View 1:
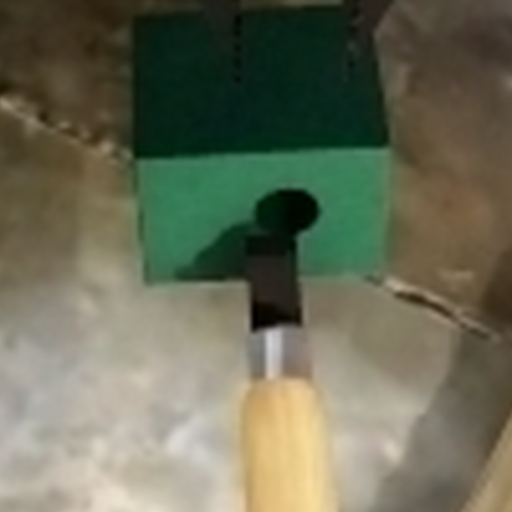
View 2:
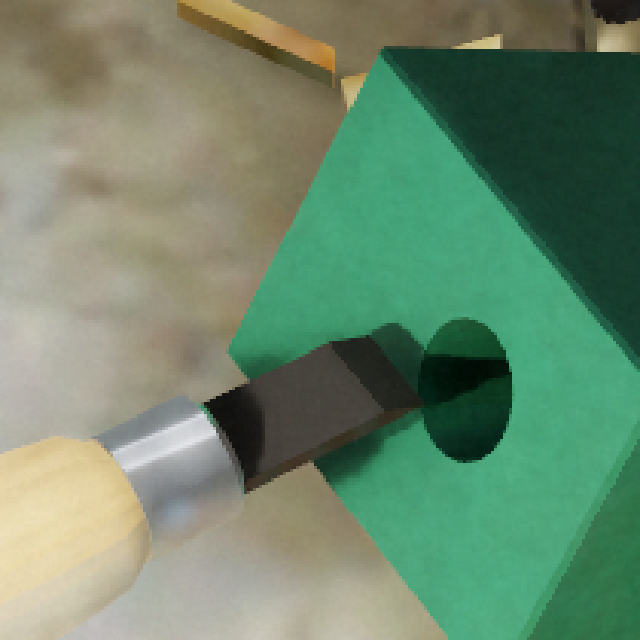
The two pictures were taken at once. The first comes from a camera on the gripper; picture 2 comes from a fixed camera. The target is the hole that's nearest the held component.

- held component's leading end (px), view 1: [269, 234]
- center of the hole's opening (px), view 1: [286, 212]
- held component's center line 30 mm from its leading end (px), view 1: [287, 451]
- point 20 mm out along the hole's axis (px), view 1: [297, 321]
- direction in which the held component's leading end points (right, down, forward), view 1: [-0.08, -0.99, 0.10]
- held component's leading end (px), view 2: [397, 366]
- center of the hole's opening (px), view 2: [464, 390]
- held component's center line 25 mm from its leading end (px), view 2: [58, 534]
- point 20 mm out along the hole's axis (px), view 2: [221, 395]
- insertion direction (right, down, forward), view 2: [0.71, -0.06, 0.70]
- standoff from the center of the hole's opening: 3.9 mm
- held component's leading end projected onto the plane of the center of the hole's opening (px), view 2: [443, 365]
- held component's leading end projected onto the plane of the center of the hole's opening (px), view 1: [268, 213]
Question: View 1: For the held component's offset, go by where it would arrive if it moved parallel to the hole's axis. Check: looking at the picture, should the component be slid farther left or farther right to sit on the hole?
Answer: Farther right
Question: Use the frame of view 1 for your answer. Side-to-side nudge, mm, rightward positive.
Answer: 2.6 mm
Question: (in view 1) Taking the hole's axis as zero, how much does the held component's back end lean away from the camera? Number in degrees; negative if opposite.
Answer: 31
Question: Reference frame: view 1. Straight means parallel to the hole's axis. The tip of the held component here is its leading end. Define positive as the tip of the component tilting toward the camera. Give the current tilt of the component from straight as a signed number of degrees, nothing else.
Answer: 31
